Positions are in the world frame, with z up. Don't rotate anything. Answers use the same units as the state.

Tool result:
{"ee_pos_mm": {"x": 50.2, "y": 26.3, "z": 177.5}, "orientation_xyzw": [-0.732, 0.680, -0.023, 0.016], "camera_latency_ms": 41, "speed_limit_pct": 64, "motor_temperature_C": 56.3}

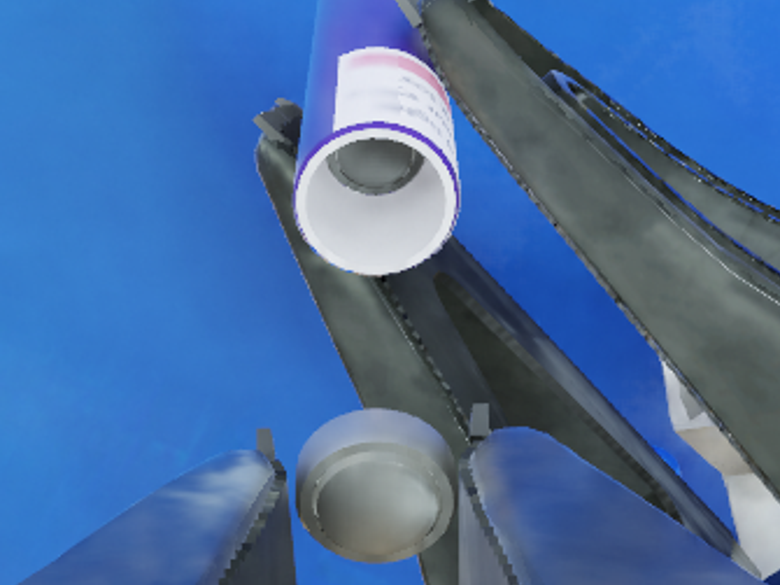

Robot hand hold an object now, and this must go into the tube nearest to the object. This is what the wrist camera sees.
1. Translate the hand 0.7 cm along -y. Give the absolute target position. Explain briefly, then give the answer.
Now at {"x": 50.2, "y": 26.3, "z": 177.5}
Move by {"x": 0.0, "y": -7.0, "z": 0.0}
x: 50.2 + 0.0 = 50.2
y: 26.3 - 7.0 = 19.3
z: 177.5 + 0.0 = 177.5
Answer: {"x": 50.2, "y": 19.3, "z": 177.5}
